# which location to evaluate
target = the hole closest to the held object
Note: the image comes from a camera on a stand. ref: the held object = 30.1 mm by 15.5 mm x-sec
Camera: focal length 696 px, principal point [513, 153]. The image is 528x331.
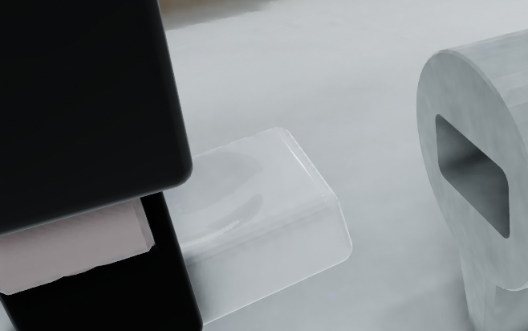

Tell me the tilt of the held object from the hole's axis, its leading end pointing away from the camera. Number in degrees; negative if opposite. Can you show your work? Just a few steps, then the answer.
Leading end at [321, 186]
50 mm back along its center line: [23, 305]
If it were straight, that would be at [13, 284]
The difference has a component of 2.2 px farther from the camera
At about 1.33 px/mm, that's 2.2 / 1.33 = 1.7 mm
Its rear end leans asin(1.7 / 50) = 2° that way, so its leading end points closer to the camera
=> -2
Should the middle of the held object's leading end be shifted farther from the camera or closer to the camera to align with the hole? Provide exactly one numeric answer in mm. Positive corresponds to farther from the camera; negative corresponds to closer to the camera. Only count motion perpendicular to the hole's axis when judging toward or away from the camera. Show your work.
Leading end at [321, 186], hole at [470, 173]
Gap along the axis ≈ 29.8 mm
Pushed straight in, it lands at [459, 142]
Its miss has a component of 0.2 px farther from the camera
Scale that way ≈ 1.86 px/mm
Offset = 0.2 / 1.86 = 0.1 mm
=> -0.1
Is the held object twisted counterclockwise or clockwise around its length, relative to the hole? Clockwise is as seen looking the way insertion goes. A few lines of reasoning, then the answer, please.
Across its leading end, its midline runs from [312, 155] to [329, 215]
Matched to the hole, that would run from [311, 154] to [329, 216]
So it's rolled about 2° clockwise
=> Clockwise
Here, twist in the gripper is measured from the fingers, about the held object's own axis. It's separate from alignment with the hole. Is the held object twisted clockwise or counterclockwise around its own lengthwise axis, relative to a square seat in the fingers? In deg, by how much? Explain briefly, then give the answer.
Across its leading end, its midline runs from [312, 155] to [329, 215]
Square in the fingers, that would run from [312, 154] to [329, 215]
So it's rolled about 1° clockwise
=> Clockwise, 1°
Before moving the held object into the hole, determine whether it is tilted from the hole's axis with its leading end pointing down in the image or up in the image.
Up
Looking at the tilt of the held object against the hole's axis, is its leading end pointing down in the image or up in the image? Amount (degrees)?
Up, 4°
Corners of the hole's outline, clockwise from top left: [433, 109], [508, 174], [510, 243], [438, 172]
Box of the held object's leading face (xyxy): [286, 120, 358, 258]
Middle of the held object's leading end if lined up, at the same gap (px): [332, 220]
